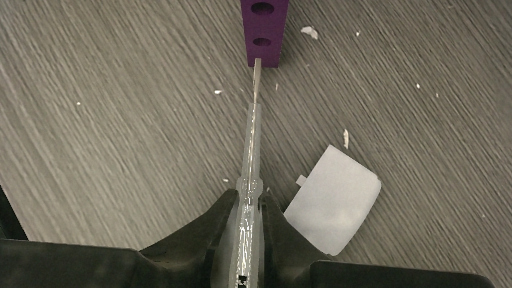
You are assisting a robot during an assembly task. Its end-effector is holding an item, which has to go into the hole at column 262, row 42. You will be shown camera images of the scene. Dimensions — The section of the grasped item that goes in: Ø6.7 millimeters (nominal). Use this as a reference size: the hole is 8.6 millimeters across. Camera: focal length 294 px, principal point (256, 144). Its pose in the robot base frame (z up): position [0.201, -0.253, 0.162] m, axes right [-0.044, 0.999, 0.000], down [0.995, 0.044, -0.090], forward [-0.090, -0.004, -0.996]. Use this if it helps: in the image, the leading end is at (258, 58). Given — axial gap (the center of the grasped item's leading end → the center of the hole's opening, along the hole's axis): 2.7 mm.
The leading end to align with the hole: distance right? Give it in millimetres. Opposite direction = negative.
1.4
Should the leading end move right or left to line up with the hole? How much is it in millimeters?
1.4 mm right
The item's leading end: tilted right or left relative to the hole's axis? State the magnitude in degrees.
1.4° right
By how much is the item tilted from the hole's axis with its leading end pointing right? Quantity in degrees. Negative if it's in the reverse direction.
1.4
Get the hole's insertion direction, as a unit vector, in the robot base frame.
[-1.00, 0.00, 0.00]
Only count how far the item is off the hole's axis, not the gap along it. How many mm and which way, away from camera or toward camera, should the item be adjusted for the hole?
12.9 mm toward the camera.
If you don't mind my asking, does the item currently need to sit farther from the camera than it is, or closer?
closer
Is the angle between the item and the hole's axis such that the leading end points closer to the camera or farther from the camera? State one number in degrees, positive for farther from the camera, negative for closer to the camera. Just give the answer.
-1.1
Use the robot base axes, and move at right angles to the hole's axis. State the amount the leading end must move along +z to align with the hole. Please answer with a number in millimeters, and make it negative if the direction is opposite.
12.9
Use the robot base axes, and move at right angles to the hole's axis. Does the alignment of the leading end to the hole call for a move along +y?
Yes
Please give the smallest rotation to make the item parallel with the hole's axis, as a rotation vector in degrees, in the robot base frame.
[0, -1, 1]
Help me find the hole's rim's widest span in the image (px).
19
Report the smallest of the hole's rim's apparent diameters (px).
8
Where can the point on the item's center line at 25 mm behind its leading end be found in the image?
(255, 108)
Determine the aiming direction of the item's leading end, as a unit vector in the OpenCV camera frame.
[0.07, -1.00, 0.07]
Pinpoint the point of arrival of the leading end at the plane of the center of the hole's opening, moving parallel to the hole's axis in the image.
(258, 53)
